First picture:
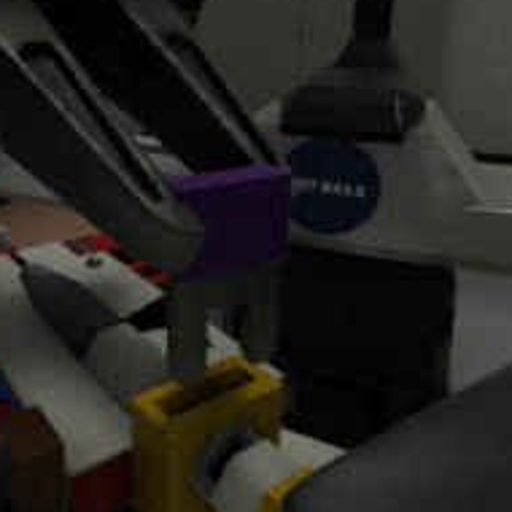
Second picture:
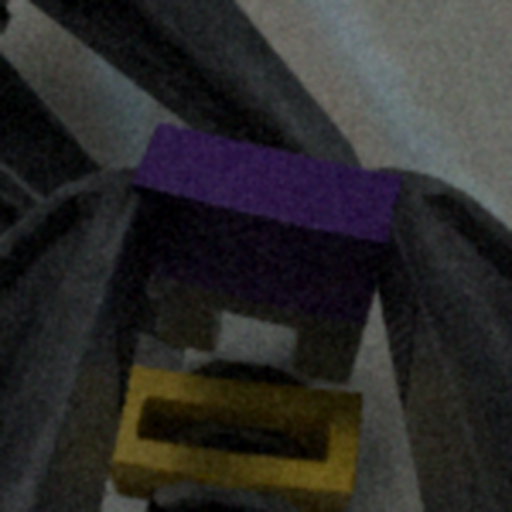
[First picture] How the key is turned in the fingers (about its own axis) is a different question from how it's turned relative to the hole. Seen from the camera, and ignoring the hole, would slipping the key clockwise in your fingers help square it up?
No
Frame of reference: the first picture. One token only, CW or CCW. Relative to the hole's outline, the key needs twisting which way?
CCW
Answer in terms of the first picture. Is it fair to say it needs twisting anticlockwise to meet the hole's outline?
Yes
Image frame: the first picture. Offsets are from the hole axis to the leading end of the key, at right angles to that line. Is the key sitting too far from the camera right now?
No
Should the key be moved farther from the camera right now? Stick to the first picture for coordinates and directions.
Yes
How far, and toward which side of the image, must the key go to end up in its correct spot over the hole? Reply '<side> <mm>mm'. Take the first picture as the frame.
left 3mm
